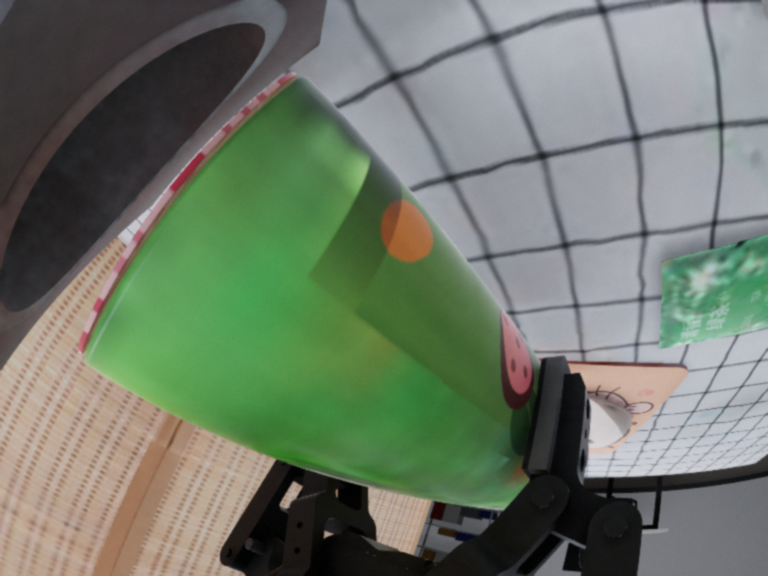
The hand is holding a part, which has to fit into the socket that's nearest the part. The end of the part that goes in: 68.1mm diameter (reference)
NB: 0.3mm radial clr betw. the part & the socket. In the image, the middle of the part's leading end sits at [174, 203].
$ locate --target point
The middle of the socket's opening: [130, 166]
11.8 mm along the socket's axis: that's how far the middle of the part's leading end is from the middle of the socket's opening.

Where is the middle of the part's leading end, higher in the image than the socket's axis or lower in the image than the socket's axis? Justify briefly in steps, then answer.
Leading end at [174, 203], socket at [130, 166]
Gap along the axis ≈ 11.8 mm
Pushed straight in, it lands at [134, 163]
Its miss has a component of 4.9 px up in the image
Scale that way ≈ 5.28 px/mm
Offset = 4.9 / 5.28 = 0.9 mm
Answer: higher
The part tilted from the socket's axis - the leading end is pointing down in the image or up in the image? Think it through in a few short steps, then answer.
Leading end at [174, 203]
50 mm back along its center line: [346, 336]
If it were straight, that would be at [337, 349]
The difference has a component of 15.7 px up in the image
At about 4.04 px/mm, that's 15.7 / 4.04 = 3.9 mm
Its back end leans asin(3.9 / 50) = 4° that way, so its leading end points down in the image
Answer: down
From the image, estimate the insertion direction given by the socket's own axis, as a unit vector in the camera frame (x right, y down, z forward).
[-0.58, -0.62, -0.53]
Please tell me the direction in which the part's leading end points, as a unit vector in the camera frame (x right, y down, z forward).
[-0.62, -0.56, -0.55]
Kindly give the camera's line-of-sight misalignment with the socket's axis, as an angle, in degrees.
77
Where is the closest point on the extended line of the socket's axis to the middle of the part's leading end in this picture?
[171, 207]
